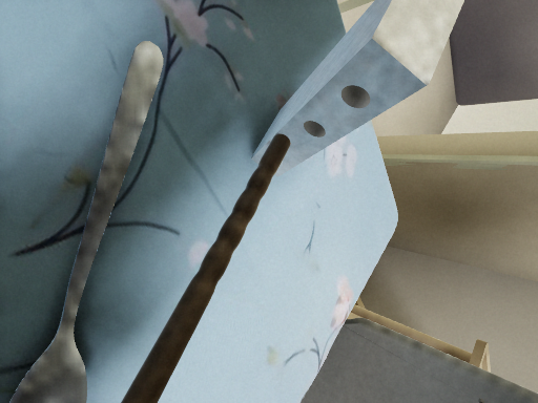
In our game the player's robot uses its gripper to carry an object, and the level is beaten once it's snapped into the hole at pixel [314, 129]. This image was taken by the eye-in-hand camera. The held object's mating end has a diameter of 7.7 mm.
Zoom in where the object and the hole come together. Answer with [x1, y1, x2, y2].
[240, 90, 350, 200]
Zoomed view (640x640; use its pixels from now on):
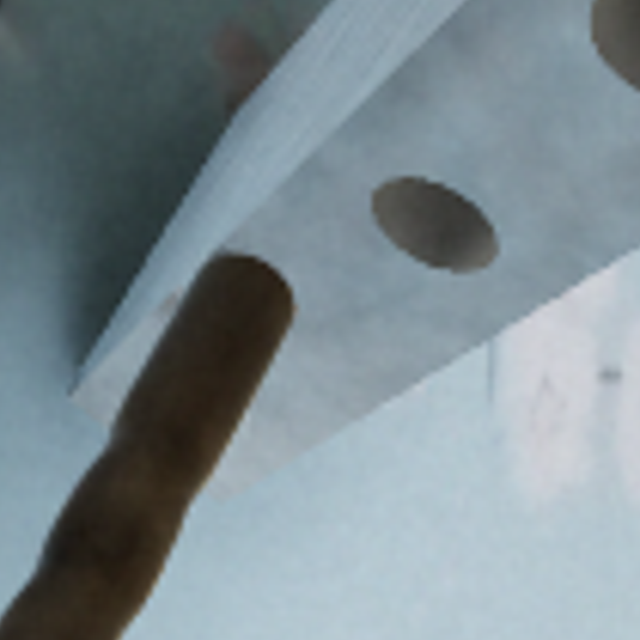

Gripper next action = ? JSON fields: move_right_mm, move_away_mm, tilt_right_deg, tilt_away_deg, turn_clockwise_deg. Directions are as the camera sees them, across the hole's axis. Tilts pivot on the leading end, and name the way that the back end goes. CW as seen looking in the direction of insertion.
{"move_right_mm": 9.1, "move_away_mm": -4.5, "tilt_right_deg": -2, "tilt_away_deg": 13, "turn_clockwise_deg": 0}

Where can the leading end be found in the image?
[249, 288]

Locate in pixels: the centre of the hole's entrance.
[434, 226]

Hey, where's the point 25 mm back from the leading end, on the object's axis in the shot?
[105, 549]

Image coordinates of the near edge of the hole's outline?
[456, 191]

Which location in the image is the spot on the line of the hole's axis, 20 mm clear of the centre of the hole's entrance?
[308, 455]

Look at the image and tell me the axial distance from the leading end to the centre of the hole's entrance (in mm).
8.9 mm

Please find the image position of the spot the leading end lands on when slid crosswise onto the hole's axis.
[379, 325]

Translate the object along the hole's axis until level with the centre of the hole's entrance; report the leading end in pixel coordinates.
[304, 192]

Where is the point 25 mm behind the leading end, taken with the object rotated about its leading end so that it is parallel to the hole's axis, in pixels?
[79, 579]
